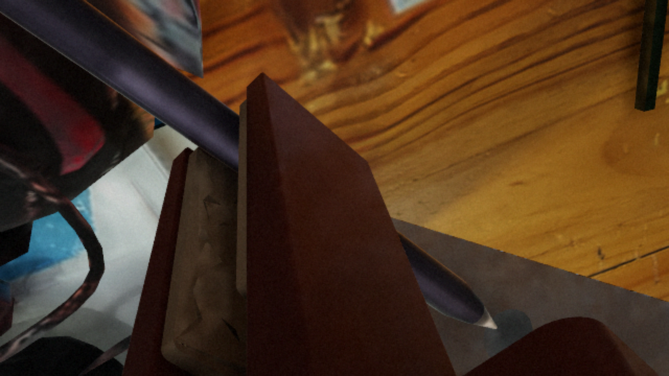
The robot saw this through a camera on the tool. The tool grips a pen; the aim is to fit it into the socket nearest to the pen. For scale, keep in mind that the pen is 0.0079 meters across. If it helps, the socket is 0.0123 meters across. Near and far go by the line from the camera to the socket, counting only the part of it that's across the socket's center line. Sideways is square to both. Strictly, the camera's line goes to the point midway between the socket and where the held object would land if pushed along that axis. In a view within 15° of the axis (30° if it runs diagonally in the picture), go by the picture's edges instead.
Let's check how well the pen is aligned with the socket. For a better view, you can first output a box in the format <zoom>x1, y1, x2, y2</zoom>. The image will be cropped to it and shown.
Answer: <zoom>400, 206, 570, 376</zoom>
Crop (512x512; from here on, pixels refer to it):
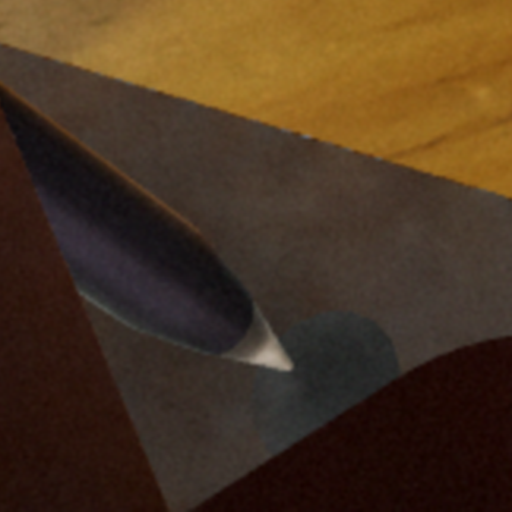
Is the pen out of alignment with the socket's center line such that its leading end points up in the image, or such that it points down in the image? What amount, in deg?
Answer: Up, 2°
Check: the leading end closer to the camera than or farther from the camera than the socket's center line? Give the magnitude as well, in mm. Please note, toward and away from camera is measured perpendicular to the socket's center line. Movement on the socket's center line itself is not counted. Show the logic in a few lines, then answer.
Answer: Leading end at (287, 365), socket at (322, 387)
Gap along the axis ≈ 6.3 mm
Pushed straight in, it lands at (335, 403)
Its miss has a component of 20.0 px closer to the camera
Scale that way ≈ 11.13 px/mm
Offset = 20.0 / 11.13 = 1.8 mm
Answer: Closer, 1.8 mm
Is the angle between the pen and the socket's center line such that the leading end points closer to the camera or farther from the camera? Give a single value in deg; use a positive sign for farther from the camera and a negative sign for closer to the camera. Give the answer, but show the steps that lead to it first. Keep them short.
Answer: Leading end at (287, 365)
20 mm back along its center line: (126, 251)
If it were straight, that would be at (122, 233)
The difference has a component of 13.7 px closer to the camera
At about 10.56 px/mm, that's 13.7 / 10.56 = 1.3 mm
Its rear end leans asin(1.3 / 20) = 4° that way, so its leading end points farther from the camera
Answer: +4
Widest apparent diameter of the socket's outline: 165 px
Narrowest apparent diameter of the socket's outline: 134 px
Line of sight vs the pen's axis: 38°
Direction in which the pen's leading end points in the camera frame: [0.68, 0.50, 0.54]
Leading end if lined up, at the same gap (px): (275, 349)
